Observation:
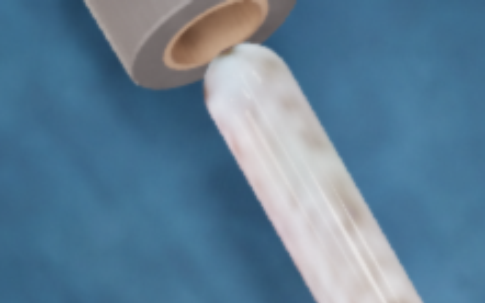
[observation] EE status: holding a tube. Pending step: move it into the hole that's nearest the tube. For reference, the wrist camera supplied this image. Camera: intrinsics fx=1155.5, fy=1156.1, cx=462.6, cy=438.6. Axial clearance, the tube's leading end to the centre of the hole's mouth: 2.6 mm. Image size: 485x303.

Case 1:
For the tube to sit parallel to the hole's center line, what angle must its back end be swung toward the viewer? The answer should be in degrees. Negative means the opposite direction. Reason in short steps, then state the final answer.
If it were straight, the tube would be seen about 70° from end-on
It's seen about 65° from end-on
Its back end leans 70 - 65 = 5° toward the viewer, so its leading end points away from the viewer
Answer: -5
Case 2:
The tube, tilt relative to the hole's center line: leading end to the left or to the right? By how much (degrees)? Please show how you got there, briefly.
Leading end at (227, 52)
30 mm back along its center line: (314, 205)
If it were straight, that would be at (320, 206)
The difference has a component of 4.7 px to the left
At about 5.97 px/mm, that's 4.7 / 5.97 = 0.8 mm
Its back end leans asin(0.8 / 30) = 2° that way, so its leading end points to the right
Answer: right, 2°
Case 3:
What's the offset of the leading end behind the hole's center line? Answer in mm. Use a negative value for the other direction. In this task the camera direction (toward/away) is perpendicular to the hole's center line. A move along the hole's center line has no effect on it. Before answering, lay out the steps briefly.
Leading end at (227, 52), hole at (216, 33)
Gap along the axis ≈ 2.6 mm
Pushed straight in, it lands at (219, 39)
Its miss has a component of 6.5 px away from the viewer
Scale that way ≈ 2.35 px/mm
Offset = 6.5 / 2.35 = 2.8 mm
Answer: 2.8
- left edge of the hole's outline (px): (171, 60)
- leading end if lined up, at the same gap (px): (224, 47)
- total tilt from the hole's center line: 5°
